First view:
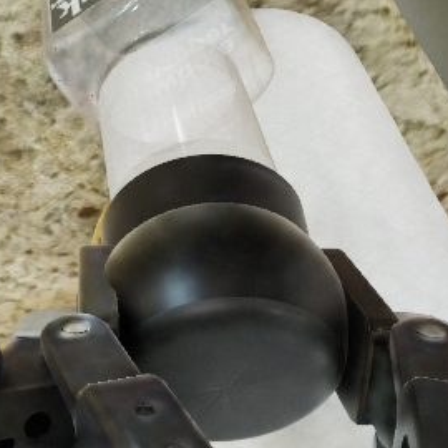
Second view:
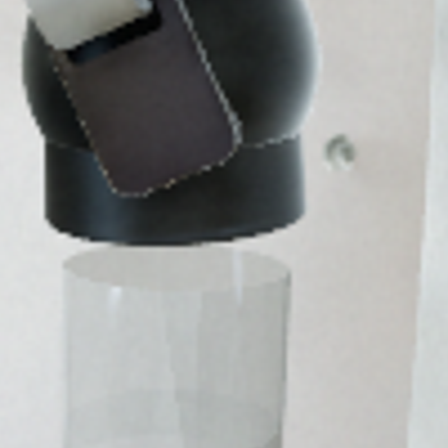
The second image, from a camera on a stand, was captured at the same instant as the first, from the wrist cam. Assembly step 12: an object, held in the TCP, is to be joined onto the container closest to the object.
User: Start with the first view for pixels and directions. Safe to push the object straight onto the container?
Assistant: No. Swing the object's back end 4 deg to the right and 4 deg further from the camera, pivoting on its leading end. Then push it straight on.
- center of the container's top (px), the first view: [196, 202]
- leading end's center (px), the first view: [201, 231]
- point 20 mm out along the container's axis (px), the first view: [211, 264]
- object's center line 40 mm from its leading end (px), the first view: [223, 373]
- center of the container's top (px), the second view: [176, 264]
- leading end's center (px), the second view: [176, 212]
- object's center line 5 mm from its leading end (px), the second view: [175, 185]
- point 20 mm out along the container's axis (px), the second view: [179, 156]
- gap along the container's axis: 9.8 mm
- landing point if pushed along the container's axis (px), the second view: [174, 265]
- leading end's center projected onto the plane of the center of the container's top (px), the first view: [194, 202]
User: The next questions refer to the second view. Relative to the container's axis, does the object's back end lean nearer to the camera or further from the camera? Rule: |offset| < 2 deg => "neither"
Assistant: nearer
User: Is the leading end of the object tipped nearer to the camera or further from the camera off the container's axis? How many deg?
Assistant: further, 4 deg
